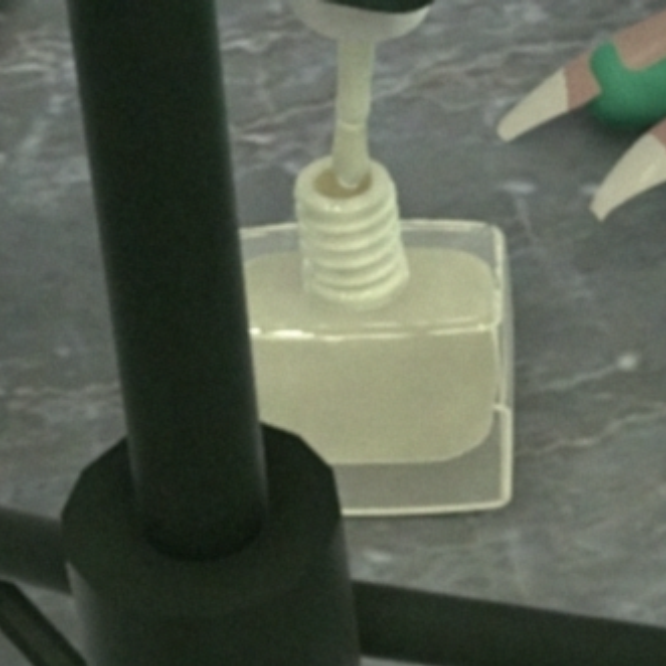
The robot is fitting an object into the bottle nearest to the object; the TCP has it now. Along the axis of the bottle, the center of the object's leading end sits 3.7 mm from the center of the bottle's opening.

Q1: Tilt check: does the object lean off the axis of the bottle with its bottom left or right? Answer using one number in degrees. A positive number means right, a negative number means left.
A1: -7

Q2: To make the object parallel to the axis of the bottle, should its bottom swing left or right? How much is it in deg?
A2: 7° right

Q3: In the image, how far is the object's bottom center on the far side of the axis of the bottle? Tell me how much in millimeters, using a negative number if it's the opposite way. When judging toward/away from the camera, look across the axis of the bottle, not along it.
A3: -4.4

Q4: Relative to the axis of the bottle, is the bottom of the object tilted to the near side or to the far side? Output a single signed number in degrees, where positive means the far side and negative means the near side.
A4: +1
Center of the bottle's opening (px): [342, 181]
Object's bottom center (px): [348, 181]
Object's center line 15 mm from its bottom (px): [354, 82]
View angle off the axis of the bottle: 49°
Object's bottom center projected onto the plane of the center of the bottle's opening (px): [351, 205]
